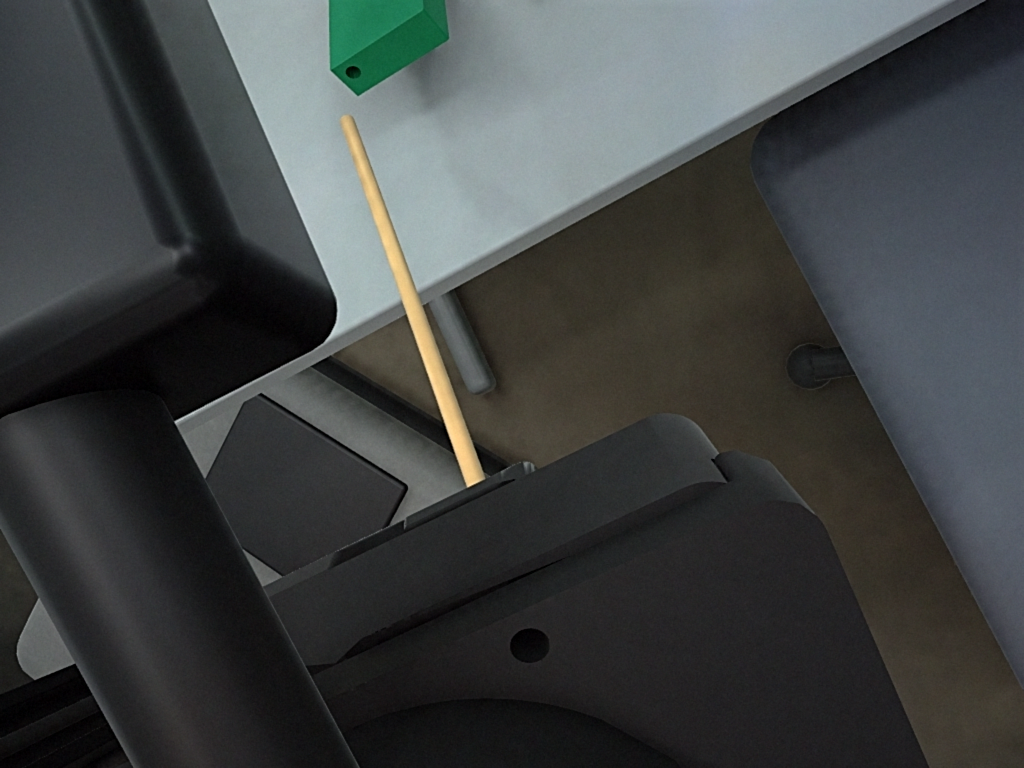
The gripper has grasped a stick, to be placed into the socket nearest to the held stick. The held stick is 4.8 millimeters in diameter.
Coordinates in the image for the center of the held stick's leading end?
(346, 120)
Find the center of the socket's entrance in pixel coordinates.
(353, 72)
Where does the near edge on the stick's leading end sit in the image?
(346, 114)
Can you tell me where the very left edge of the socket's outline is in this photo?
(345, 72)
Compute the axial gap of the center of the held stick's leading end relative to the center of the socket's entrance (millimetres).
32.3
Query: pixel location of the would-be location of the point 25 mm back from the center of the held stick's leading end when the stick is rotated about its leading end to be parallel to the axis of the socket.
(348, 177)
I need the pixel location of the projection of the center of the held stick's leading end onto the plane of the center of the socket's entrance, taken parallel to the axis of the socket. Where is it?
(344, 53)
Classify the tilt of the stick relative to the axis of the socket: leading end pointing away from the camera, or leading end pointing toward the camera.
Away
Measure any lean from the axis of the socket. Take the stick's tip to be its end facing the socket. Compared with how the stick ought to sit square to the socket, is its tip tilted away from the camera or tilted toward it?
Away from the camera
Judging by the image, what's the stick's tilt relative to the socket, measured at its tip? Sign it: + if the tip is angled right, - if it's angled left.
-11°
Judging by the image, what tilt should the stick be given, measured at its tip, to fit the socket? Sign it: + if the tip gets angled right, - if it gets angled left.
11°
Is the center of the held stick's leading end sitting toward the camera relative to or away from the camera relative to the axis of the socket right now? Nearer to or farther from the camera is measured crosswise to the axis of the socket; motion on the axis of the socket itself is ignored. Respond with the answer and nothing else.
Toward
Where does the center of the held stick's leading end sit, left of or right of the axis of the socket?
Left
